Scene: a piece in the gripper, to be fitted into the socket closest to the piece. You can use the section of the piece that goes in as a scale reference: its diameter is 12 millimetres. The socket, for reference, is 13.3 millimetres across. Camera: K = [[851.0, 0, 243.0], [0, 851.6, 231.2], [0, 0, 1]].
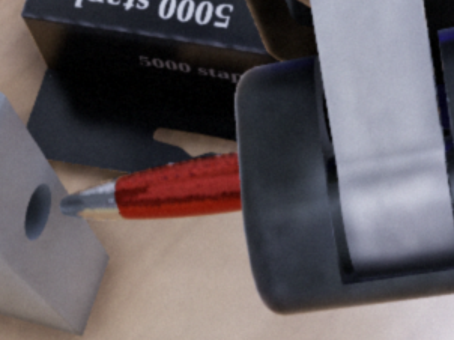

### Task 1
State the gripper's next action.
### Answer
Tilt the piece's back end 20° down in the image and 7° farther from the camera, pivoting on its leading end. Shift the piece 2.4 mm down in the image and 5.8 mm closer to the camera. Then slide it straight in.
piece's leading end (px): [62, 207]
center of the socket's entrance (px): [38, 212]
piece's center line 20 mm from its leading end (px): [144, 195]
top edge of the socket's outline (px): [45, 182]
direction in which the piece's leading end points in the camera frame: [-0.96, 0.13, 0.24]
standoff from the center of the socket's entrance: 3.0 mm
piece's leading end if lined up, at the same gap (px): [51, 215]
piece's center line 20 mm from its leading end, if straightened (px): [145, 227]
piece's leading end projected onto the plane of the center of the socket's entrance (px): [50, 204]
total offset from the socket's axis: 6.3 mm
